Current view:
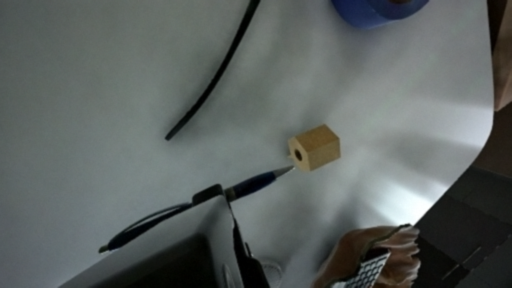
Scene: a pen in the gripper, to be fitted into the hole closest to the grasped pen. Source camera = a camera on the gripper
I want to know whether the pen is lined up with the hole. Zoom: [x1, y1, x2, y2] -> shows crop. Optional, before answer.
[250, 130, 350, 230]
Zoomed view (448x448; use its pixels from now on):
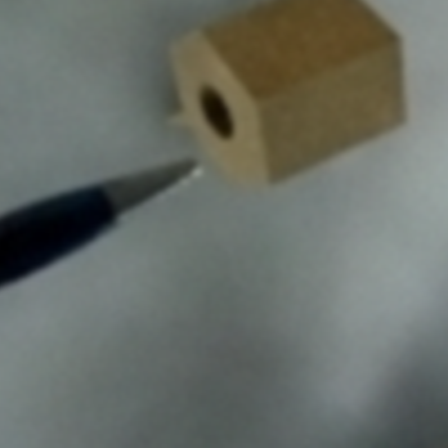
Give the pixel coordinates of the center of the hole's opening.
(215, 111)
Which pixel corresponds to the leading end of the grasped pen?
(196, 165)
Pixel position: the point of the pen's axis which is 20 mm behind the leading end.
(98, 206)
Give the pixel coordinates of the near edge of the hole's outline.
(226, 105)
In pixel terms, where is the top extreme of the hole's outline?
(201, 83)
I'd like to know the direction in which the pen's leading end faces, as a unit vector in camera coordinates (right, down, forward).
[0.92, -0.34, 0.20]
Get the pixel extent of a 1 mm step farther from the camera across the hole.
2.1
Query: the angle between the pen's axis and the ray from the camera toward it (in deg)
69.1
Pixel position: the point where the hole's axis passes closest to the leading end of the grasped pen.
(181, 125)
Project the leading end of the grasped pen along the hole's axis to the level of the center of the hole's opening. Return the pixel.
(229, 150)
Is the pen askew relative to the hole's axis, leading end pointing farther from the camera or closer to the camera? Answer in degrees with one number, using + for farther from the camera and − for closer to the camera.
1.8
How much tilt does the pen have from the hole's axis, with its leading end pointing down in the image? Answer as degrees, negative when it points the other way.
1.4
